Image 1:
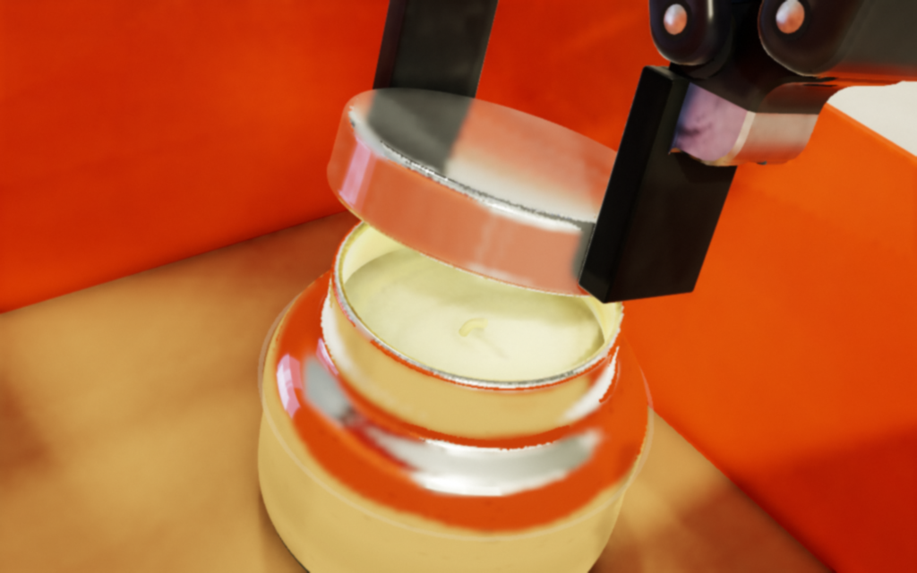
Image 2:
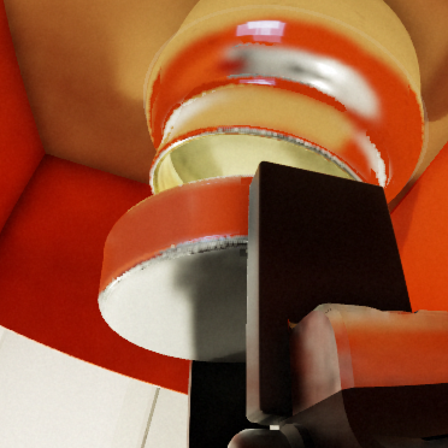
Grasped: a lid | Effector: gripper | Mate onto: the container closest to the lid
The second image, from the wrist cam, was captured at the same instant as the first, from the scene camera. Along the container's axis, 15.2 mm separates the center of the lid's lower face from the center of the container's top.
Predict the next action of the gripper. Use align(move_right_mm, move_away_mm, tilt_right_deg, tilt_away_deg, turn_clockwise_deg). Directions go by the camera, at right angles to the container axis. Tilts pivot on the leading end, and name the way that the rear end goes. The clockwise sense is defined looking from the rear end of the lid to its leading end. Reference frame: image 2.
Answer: align(0.3, 0.8, -15, 6, 0)
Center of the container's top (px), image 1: x=481, y=280
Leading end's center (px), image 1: x=491, y=215
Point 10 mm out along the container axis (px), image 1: x=490, y=239
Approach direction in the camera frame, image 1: [-0.16, 0.77, 0.62]
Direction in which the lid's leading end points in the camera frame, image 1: [-0.29, 0.87, 0.39]
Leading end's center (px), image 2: x=245, y=267
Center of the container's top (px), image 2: x=260, y=214
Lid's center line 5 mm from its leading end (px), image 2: x=246, y=286
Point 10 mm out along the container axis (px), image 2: x=251, y=249
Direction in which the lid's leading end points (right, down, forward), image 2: [-0.11, -0.76, 0.64]
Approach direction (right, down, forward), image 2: [0.17, -0.79, 0.59]
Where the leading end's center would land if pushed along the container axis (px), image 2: x=259, y=212
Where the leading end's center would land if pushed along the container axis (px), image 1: x=477, y=278
